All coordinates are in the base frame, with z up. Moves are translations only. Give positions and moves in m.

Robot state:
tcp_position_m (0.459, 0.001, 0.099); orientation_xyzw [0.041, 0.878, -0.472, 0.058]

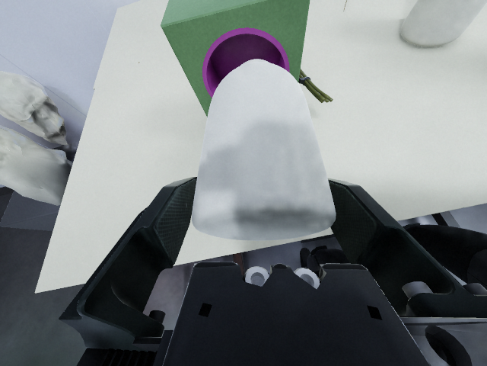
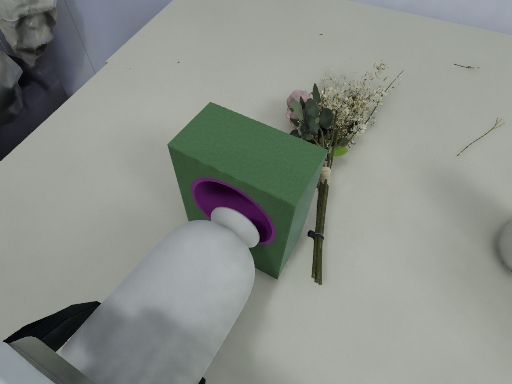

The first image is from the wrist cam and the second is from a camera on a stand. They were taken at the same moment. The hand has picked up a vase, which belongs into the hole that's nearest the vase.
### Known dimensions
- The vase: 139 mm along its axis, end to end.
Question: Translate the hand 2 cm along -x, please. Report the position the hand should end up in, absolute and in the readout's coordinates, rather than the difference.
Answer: (0.439, 0.001, 0.099)

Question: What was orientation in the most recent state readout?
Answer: [0.041, 0.878, -0.472, 0.058]
